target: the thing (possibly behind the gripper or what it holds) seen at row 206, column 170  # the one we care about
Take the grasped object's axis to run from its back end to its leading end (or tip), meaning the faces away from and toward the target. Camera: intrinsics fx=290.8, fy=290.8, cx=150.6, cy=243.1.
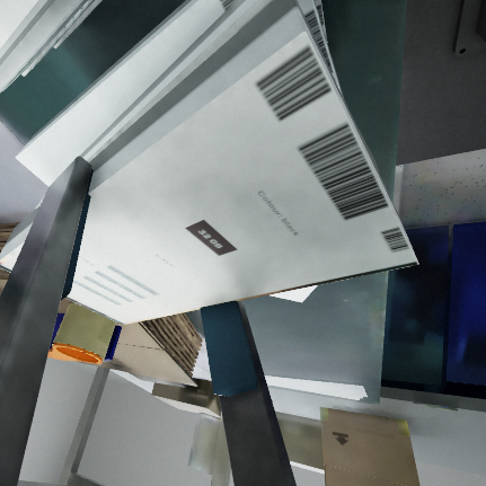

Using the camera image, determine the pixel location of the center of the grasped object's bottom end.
(167, 220)

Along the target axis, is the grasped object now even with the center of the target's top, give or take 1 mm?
No

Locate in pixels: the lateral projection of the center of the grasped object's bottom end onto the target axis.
(165, 225)

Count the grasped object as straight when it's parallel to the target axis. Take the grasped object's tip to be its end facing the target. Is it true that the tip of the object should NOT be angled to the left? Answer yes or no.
yes

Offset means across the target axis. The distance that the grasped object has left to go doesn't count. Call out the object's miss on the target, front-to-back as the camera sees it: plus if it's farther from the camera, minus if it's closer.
-4 mm

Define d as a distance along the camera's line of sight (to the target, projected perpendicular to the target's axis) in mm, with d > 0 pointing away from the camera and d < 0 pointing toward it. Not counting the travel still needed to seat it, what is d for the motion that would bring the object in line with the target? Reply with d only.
4

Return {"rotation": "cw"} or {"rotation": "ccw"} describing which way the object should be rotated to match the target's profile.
{"rotation": "ccw"}

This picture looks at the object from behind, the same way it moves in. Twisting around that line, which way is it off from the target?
Clockwise.

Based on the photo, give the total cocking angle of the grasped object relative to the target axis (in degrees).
5.4°
